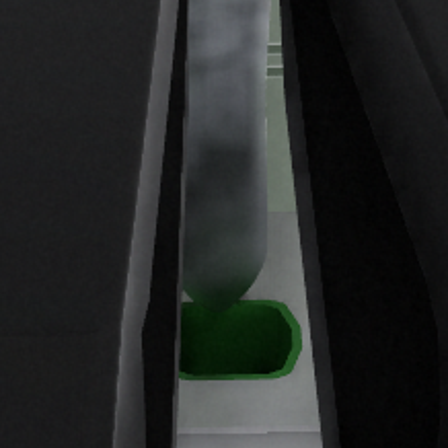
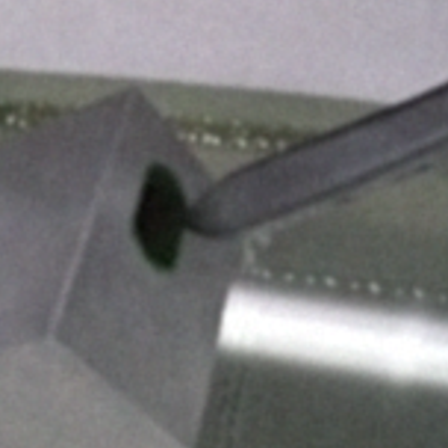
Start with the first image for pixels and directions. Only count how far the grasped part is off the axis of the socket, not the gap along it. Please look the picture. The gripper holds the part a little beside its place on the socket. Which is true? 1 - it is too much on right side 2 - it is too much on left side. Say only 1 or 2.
2
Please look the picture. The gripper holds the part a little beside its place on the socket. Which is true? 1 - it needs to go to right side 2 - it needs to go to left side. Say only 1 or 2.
1
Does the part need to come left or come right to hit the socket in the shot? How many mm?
Right, 0.7 mm
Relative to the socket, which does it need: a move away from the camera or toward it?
toward
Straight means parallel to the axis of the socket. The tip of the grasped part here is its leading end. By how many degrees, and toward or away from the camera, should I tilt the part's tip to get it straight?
4.6 degrees, toward the camera.
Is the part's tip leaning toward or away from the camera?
It's leaning away from the camera.
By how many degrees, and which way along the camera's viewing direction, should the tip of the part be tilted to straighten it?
4.6° toward the camera
